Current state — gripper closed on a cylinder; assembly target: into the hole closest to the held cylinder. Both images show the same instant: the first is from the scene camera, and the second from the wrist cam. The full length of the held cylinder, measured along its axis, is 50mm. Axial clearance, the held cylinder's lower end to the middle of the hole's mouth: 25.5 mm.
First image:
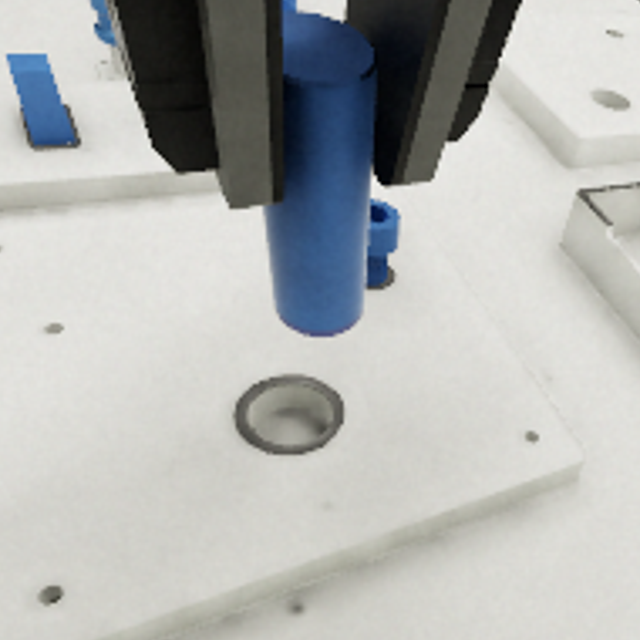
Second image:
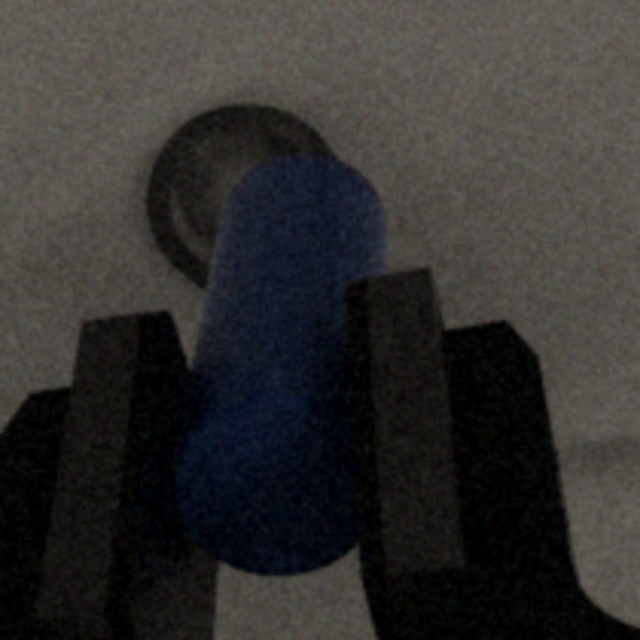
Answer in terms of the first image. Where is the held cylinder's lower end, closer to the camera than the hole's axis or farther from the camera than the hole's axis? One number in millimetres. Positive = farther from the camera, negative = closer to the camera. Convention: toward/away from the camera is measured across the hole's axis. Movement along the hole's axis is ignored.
4.8
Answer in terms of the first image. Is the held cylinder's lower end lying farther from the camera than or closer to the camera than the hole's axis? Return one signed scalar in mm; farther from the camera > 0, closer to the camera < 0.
4.8
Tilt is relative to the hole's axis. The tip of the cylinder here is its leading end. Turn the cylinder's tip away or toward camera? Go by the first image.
toward
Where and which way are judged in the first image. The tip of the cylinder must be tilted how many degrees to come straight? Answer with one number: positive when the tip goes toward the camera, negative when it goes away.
+8°
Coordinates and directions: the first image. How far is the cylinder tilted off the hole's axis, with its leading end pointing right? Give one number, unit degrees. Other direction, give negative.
0
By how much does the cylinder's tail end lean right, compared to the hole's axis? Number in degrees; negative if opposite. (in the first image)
0
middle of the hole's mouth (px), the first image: (290, 413)
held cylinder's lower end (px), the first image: (319, 305)
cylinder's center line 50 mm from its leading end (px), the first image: (316, 48)
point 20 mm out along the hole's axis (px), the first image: (285, 344)
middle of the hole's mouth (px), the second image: (247, 202)
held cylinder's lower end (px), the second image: (303, 227)
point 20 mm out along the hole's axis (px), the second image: (237, 253)
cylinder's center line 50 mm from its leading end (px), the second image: (281, 484)
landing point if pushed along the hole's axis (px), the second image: (309, 164)
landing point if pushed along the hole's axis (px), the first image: (321, 394)
